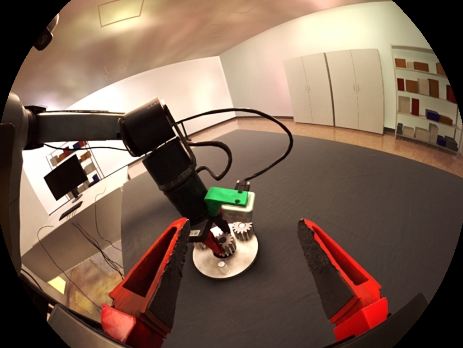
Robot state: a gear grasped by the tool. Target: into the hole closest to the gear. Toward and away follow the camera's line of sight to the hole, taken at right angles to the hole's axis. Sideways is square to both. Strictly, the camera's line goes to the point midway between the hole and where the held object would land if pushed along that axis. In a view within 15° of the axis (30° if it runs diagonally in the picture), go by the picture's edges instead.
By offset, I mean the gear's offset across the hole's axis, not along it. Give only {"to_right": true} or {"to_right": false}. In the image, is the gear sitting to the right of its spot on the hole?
{"to_right": true}
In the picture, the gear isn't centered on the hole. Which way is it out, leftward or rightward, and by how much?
Rightward, 4.5 mm
